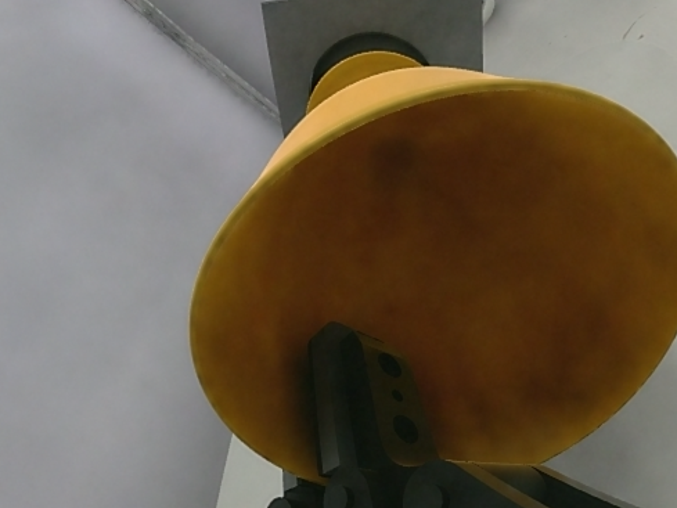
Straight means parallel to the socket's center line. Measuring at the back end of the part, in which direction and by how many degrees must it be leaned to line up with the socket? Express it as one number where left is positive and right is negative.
+5°

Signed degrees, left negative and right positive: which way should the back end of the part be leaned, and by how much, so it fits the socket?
-5°

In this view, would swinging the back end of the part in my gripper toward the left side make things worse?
No

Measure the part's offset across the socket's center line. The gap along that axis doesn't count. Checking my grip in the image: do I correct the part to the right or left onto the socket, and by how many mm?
Left, 3.9 mm

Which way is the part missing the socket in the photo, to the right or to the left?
It's missing it to the right.

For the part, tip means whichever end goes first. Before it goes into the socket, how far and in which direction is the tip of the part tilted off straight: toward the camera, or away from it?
11° away from the camera

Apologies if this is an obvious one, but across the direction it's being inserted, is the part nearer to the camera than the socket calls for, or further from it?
further
